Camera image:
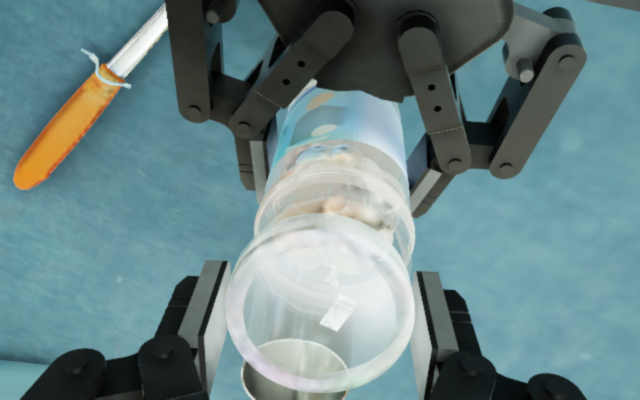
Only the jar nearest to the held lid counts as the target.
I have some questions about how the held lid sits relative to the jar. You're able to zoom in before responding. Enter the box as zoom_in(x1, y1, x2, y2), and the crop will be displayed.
zoom_in(210, 110, 500, 400)
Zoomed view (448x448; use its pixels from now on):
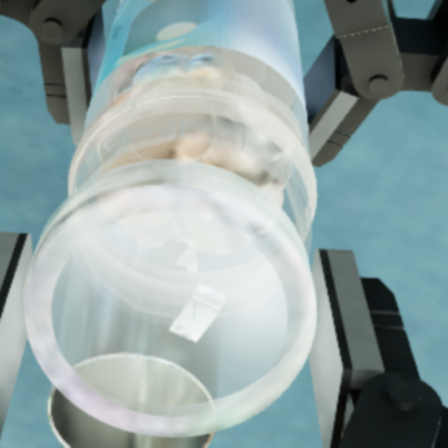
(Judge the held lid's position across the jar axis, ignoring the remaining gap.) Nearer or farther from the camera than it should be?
farther
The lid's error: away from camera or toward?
Away from the camera.
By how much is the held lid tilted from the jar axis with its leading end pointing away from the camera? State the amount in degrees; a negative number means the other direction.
10.1
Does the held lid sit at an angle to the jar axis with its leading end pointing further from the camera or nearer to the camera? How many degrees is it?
10.1° further
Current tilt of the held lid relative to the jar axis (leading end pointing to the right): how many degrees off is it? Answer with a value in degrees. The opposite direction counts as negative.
-0.4
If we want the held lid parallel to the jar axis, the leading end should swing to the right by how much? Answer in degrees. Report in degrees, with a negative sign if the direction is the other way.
0.4
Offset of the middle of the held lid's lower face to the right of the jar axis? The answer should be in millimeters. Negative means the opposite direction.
-2.0
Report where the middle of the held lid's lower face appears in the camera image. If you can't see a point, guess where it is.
[170, 288]
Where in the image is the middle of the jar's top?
[184, 234]
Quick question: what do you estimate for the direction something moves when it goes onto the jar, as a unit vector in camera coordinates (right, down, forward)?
[0.06, -0.51, 0.86]
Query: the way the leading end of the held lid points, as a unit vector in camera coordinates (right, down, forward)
[0.04, -0.36, 0.93]
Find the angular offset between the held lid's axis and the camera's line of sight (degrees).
30.1
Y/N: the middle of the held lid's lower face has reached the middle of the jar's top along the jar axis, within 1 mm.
no
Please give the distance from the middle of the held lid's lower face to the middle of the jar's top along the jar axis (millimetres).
14.3
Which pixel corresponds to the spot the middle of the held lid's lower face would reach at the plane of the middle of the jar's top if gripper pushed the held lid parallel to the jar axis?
[174, 244]
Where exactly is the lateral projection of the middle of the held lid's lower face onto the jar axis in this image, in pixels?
[181, 278]
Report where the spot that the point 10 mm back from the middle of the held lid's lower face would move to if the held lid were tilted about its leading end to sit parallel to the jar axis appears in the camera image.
[167, 323]
